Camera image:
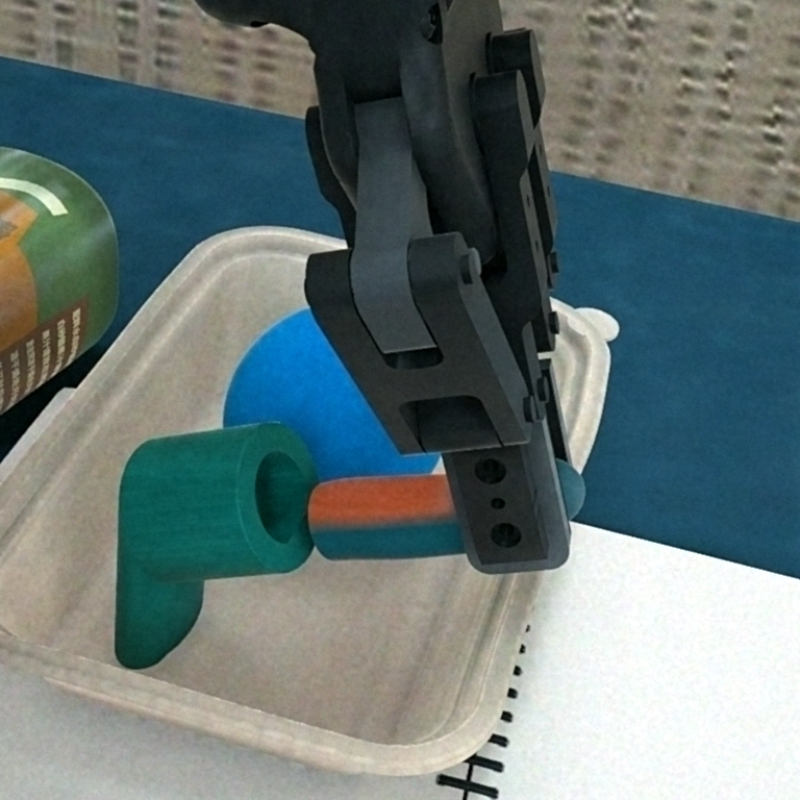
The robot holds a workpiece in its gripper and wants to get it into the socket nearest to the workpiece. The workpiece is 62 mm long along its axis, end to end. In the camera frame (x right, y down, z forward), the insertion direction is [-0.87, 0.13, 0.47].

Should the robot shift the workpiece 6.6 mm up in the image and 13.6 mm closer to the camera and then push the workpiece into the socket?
Yes. It's already straight, so go ahead.

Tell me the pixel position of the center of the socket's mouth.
(281, 496)

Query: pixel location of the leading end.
(328, 520)

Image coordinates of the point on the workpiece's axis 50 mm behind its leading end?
(527, 502)

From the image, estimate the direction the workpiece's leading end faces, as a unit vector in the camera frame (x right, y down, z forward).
[-0.89, 0.12, 0.45]

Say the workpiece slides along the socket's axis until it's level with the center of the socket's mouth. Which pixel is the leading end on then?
(316, 522)

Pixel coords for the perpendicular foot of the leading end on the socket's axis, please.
(294, 495)

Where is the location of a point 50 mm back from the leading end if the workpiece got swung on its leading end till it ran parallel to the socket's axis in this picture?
(525, 500)
